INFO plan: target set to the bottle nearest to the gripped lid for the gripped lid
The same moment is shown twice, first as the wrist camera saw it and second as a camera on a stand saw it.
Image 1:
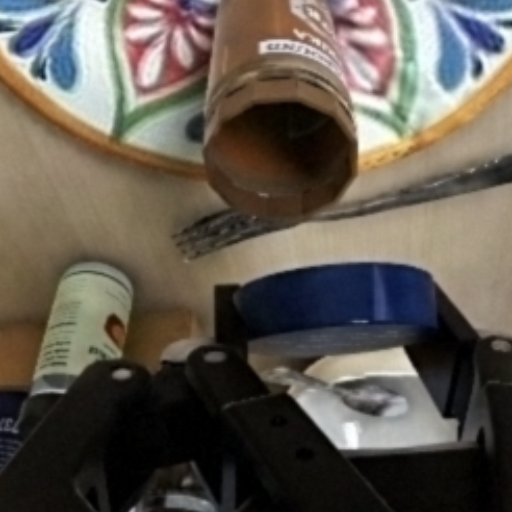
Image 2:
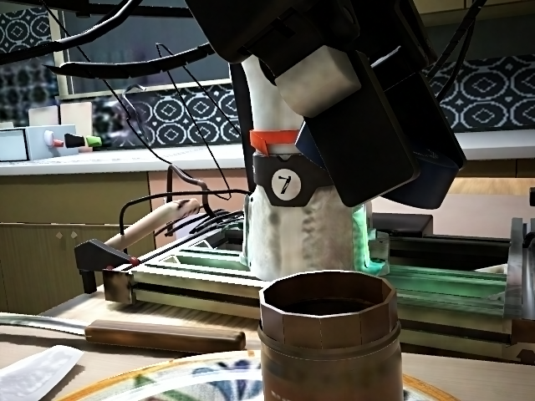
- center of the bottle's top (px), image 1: (281, 164)
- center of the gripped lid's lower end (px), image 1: (333, 290)
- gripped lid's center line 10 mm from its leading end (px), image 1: (336, 329)
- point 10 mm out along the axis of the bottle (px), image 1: (282, 187)
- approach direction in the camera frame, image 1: [0.08, -0.74, 0.67]
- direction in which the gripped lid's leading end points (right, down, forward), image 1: [-0.03, -0.96, 0.27]
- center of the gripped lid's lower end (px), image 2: (366, 171)
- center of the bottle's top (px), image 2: (325, 289)
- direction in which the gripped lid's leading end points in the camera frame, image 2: [-0.36, 0.88, 0.32]
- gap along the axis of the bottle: 37.3 mm
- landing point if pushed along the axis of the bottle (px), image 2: (370, 281)
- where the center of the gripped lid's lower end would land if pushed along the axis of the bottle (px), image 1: (323, 193)
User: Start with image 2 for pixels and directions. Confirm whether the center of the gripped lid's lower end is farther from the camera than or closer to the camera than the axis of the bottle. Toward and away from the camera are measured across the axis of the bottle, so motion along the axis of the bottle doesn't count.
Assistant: farther
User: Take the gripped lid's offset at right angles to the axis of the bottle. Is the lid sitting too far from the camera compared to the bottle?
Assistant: Yes
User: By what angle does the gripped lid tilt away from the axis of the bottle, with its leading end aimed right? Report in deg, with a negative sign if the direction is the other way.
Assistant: -26
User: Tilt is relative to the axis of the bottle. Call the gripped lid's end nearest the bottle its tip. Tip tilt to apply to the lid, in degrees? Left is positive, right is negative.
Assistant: -26°
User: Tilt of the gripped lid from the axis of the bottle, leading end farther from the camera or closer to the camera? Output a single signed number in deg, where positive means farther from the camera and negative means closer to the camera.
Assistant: 7
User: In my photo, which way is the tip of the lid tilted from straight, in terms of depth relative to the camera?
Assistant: Away from the camera
